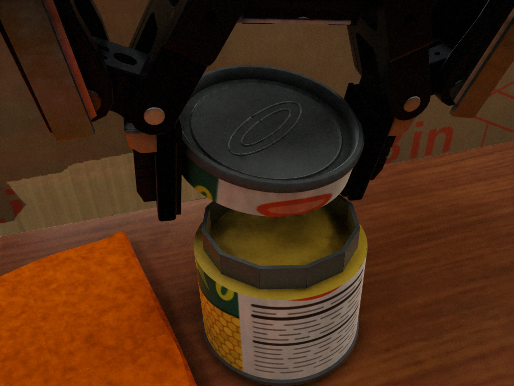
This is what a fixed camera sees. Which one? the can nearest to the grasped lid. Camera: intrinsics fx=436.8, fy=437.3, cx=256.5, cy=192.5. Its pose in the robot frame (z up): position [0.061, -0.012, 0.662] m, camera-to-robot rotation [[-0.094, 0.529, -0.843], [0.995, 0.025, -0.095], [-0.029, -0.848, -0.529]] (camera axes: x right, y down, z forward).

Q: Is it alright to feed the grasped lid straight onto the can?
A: Not yet. Tilt the grasped lid's upper end 10° left and 14° away from the camera, pivoting on its lower end. Shift the grasped lid 5.5 mm right and 11.4 mm toward the camera. Then push it straight on.

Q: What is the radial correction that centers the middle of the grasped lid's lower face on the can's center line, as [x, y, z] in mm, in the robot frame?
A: [10.9, 6.3, 0.0]

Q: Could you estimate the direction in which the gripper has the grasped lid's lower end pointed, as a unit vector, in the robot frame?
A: [-0.23, -0.19, -0.96]

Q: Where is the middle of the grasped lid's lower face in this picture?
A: (263, 148)

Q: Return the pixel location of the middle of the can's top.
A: (279, 216)

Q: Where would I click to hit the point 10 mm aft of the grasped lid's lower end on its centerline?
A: (267, 125)

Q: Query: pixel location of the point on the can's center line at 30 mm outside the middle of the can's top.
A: (279, 139)

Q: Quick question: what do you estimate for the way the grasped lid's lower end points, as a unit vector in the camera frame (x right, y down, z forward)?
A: [-0.14, 0.69, 0.71]

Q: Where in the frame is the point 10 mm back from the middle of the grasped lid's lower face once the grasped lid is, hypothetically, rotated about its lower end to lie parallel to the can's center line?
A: (262, 122)

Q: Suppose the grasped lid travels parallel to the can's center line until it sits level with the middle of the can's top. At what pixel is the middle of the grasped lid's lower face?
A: (264, 199)

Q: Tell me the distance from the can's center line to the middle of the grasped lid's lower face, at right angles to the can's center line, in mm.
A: 12.6 mm
